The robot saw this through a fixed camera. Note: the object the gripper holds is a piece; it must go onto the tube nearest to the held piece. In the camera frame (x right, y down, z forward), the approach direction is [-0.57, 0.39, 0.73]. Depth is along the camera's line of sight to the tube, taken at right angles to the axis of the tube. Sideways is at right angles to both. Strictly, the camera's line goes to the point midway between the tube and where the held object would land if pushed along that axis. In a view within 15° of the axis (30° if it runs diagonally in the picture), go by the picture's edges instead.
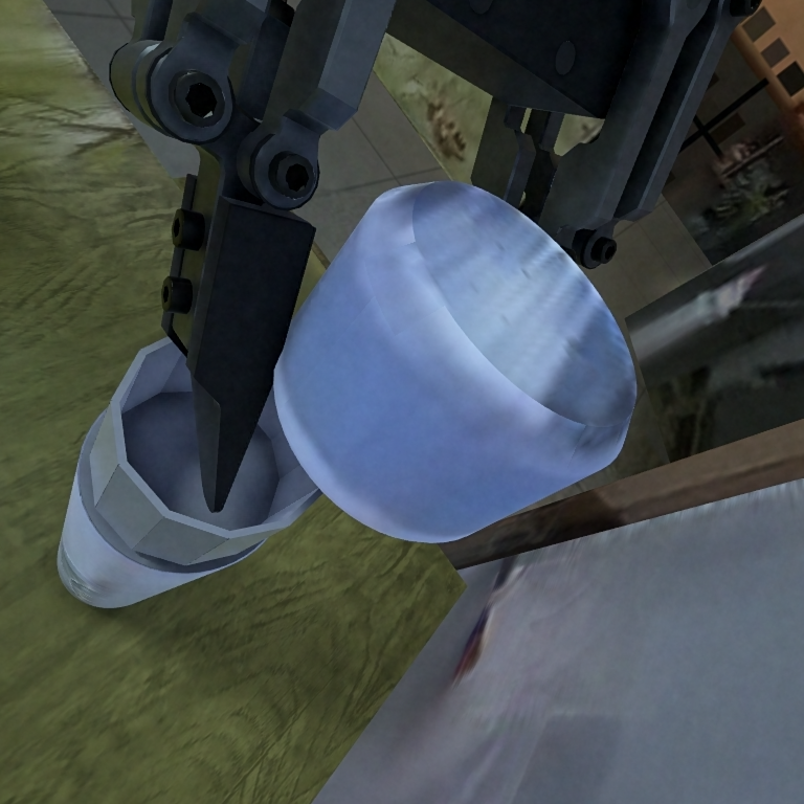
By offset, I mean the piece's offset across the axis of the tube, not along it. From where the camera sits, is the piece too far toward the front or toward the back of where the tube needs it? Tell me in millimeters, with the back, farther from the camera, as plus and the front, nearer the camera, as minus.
+14 mm
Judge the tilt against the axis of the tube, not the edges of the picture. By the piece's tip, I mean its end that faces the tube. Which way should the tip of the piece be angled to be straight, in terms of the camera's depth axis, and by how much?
Away from the camera, 5°
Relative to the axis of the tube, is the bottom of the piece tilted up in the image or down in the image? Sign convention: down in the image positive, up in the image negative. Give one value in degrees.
4
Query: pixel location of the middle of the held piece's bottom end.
[398, 412]
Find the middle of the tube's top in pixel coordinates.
[238, 423]
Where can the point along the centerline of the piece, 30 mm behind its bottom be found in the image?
[510, 315]
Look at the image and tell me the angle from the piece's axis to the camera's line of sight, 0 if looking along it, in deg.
47°
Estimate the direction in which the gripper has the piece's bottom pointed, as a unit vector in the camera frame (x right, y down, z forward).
[-0.56, 0.50, 0.66]
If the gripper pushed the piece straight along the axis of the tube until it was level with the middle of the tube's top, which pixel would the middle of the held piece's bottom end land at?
[337, 453]
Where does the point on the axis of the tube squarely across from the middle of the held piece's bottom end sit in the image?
[287, 371]
